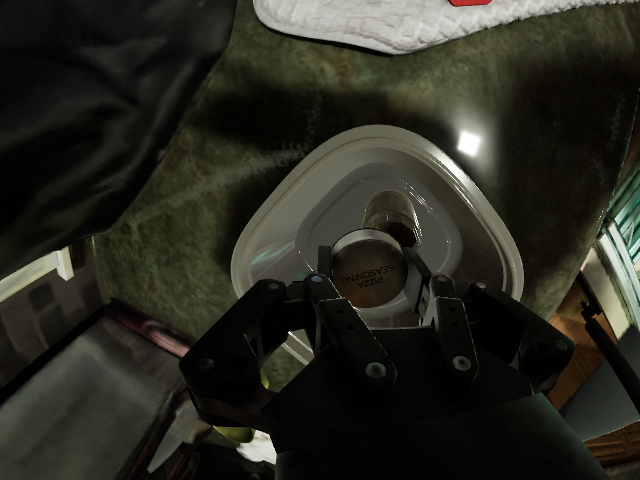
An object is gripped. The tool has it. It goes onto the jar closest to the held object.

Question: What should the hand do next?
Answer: Tilt the object's rear end 9° to the left and 3° toward the viewer, pivoting on its leading end. Shift the object 13.5 mm to the right and 4.6 mm toward the viewer. Then push it straight on.
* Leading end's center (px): [366, 263]
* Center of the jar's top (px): [390, 248]
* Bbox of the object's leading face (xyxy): [327, 227, 404, 295]
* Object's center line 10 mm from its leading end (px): [367, 272]
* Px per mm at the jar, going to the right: 1.6
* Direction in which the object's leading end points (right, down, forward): [0.06, -0.42, 0.91]
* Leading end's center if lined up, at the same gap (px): [390, 257]
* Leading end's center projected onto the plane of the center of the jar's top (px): [367, 253]
